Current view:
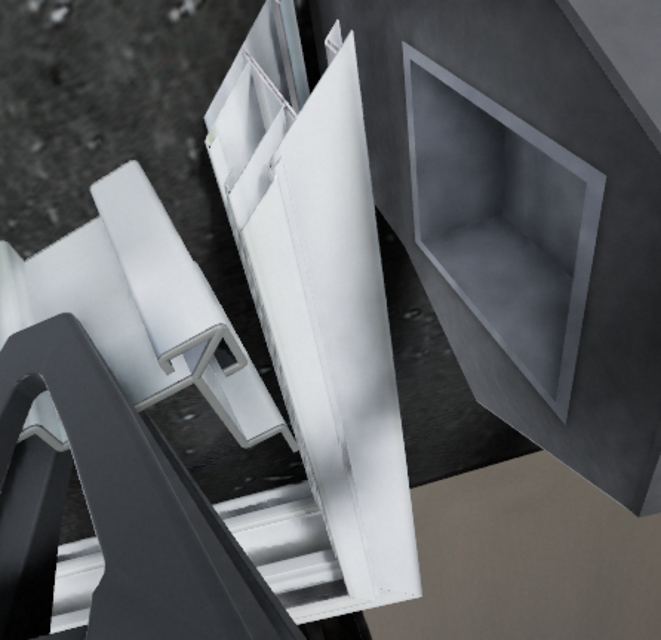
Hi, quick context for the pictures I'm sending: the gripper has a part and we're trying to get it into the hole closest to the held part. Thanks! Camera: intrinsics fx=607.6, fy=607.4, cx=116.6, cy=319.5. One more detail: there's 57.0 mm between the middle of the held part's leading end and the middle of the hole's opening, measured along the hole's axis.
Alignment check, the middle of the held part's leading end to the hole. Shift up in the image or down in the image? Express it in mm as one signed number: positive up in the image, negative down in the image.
-1.3
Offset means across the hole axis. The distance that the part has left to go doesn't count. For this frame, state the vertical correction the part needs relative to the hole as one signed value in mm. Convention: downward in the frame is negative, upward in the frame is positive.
-1.3 mm
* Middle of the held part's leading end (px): (215, 299)
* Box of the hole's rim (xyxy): [409, 58, 586, 402]
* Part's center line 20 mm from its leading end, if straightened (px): (131, 326)
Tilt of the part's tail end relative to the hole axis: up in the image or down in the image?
Down
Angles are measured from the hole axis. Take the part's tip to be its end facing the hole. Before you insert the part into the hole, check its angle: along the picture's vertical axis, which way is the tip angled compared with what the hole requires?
Up
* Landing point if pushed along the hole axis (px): (482, 212)
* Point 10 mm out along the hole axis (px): (429, 236)
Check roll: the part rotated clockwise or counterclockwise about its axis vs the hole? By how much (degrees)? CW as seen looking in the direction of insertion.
7.4 deg clockwise
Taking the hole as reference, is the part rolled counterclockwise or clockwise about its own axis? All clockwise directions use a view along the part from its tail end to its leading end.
Clockwise
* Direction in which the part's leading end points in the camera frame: [0.86, -0.49, -0.17]
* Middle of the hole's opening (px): (478, 220)
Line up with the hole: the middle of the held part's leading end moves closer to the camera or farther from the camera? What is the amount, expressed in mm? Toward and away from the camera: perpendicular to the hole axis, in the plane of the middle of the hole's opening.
2.9 mm farther
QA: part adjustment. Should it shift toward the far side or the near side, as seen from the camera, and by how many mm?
Far side, 2.9 mm
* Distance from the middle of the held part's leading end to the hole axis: 3.2 mm
